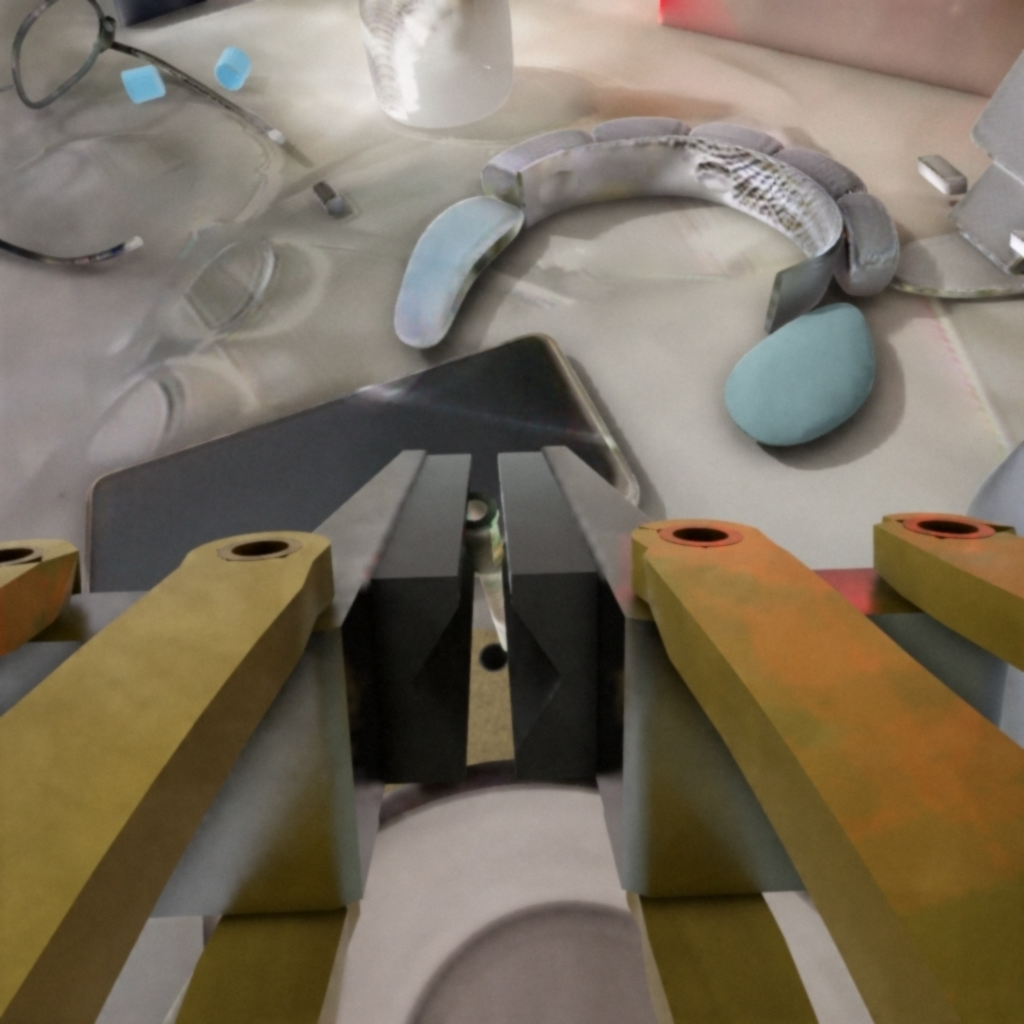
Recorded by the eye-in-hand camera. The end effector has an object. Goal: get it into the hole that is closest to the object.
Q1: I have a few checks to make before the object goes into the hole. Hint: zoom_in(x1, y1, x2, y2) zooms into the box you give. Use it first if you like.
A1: zoom_in(420, 560, 580, 720)
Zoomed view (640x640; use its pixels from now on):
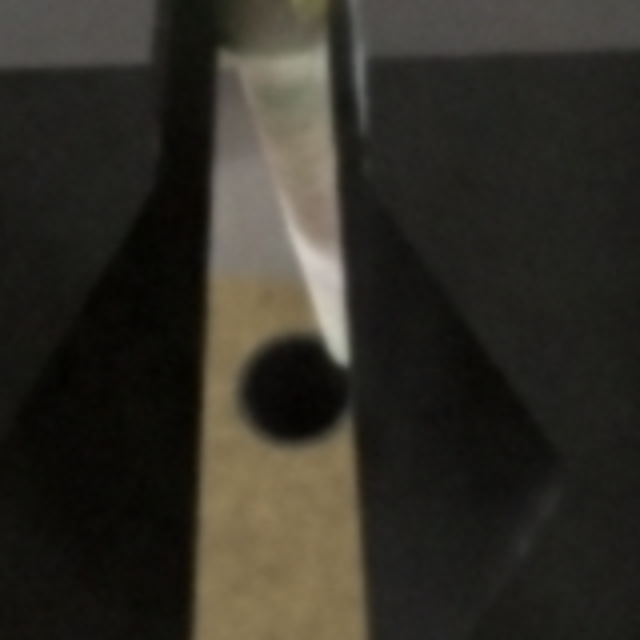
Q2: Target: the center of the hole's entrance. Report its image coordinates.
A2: (297, 389)
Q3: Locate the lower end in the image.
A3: (358, 340)
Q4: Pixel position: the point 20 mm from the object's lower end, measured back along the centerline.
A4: (314, 154)
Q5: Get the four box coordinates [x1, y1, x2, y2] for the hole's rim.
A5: [244, 340, 349, 440]
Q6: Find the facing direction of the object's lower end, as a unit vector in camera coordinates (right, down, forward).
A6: [0.10, 0.58, 0.81]
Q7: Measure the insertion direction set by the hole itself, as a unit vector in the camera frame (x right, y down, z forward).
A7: [0.11, 0.55, 0.83]
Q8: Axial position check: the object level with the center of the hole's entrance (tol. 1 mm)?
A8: No
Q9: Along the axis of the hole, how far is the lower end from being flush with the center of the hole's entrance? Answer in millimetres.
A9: 9 mm
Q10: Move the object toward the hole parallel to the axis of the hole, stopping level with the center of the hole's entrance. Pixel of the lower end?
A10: (378, 408)
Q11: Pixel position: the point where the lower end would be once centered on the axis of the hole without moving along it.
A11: (273, 320)
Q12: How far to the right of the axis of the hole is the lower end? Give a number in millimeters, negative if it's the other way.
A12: 4
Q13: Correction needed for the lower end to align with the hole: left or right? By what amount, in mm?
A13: 4 mm left
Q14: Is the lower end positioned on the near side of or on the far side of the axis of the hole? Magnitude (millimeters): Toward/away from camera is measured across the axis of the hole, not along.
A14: 3 mm to the near side
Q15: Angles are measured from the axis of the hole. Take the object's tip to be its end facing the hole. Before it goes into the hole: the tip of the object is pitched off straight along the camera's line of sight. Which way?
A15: Toward the lens
